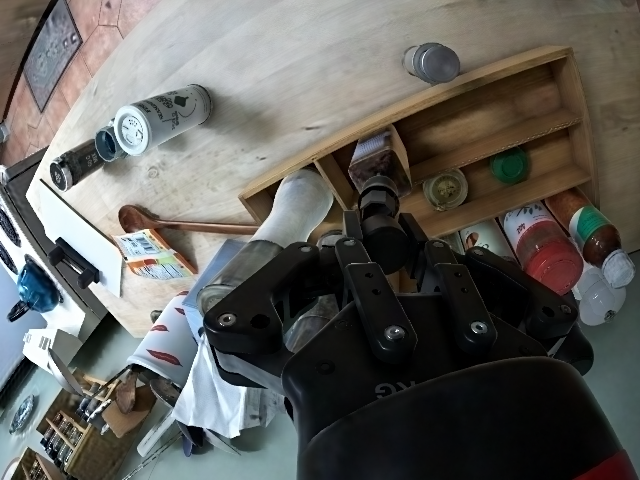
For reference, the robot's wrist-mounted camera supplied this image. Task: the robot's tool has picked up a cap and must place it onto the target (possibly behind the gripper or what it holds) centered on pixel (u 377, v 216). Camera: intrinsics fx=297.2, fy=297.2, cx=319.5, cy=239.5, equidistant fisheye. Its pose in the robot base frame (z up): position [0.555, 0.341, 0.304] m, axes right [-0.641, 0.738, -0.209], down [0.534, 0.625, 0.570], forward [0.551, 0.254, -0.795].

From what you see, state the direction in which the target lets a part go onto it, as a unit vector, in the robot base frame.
[0.00, 0.00, -1.00]

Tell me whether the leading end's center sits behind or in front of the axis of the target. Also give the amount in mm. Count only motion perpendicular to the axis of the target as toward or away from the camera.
Behind, 3 mm

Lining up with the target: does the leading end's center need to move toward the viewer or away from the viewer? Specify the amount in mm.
Toward, 3 mm

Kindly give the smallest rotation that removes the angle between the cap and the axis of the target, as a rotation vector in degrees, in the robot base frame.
[2, 16, 0]

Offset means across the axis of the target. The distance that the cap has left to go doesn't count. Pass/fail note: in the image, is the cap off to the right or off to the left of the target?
Off to the right

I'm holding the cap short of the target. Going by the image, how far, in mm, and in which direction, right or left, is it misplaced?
2 mm, right

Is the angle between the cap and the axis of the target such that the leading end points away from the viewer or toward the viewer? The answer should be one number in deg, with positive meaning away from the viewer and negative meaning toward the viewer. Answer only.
11

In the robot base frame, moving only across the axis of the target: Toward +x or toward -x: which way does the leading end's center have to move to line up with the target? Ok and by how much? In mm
-x, 1 mm

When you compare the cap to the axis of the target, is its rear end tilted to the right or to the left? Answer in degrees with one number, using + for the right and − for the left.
12

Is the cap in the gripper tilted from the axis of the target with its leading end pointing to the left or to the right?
Left

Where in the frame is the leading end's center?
[379, 237]

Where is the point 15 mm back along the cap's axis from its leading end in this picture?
[384, 250]

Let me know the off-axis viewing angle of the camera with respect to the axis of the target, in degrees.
30°

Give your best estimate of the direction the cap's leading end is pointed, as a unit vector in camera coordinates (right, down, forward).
[0.00, -0.42, 0.91]

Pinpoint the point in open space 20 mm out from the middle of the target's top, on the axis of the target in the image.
[375, 235]

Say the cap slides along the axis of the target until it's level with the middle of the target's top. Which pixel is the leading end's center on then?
[380, 222]

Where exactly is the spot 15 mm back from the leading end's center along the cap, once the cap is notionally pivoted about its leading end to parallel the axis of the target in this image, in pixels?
[377, 254]
